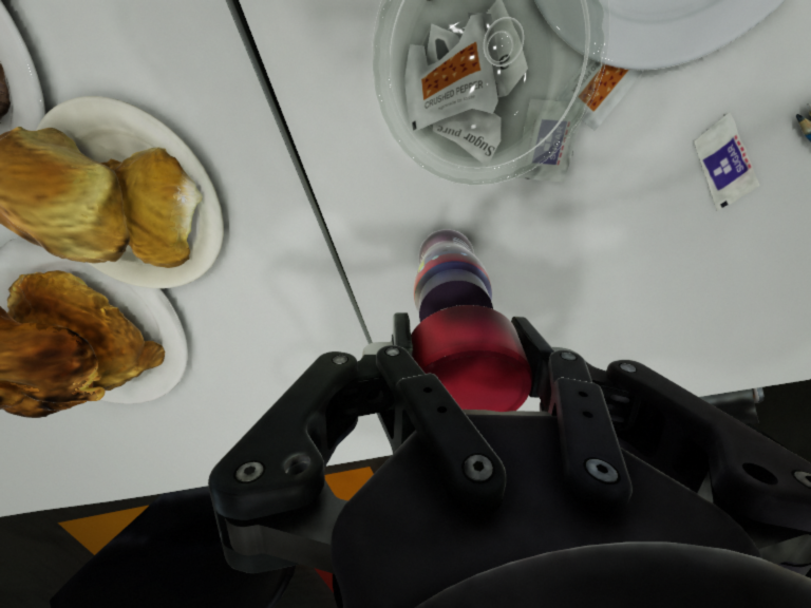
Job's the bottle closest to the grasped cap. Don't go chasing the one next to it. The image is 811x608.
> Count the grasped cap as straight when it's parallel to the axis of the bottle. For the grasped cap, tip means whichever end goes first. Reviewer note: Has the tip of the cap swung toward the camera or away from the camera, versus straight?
The tip has swung 11° toward the camera.
